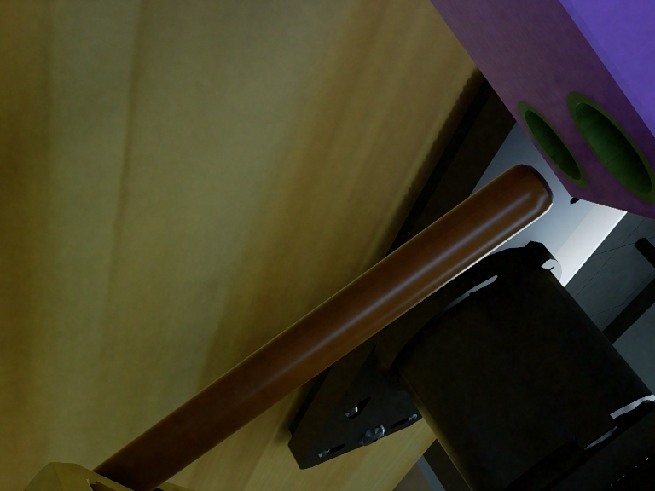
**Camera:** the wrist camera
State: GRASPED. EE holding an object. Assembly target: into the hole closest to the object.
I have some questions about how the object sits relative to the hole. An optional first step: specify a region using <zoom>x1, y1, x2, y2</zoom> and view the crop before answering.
<zoom>315, 30, 655, 370</zoom>
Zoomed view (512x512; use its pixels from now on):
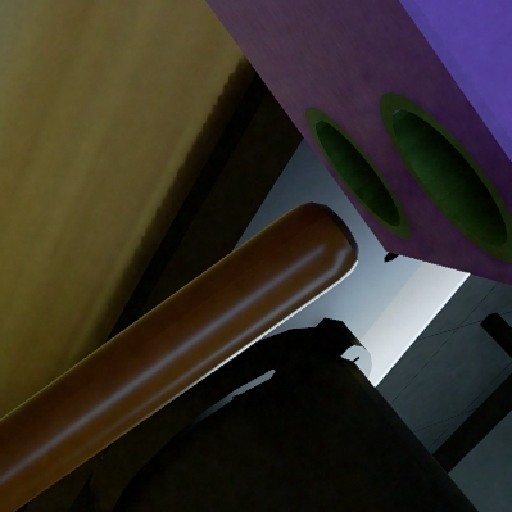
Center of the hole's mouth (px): (356, 173)
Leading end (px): (344, 225)
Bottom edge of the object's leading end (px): (368, 258)
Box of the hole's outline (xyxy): [314, 120, 400, 226]
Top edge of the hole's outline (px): (315, 121)
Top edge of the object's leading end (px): (319, 192)
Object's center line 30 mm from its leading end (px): (52, 433)
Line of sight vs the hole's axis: 78°
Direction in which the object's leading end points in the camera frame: [0.80, -0.59, -0.11]
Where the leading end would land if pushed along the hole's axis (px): (390, 191)
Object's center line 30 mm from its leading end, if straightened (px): (55, 438)

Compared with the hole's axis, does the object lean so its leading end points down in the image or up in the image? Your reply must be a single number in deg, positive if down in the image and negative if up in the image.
+1

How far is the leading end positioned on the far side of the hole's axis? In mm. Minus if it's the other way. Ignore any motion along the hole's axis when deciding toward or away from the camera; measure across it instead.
-6

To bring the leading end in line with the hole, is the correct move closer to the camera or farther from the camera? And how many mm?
Farther, 6 mm
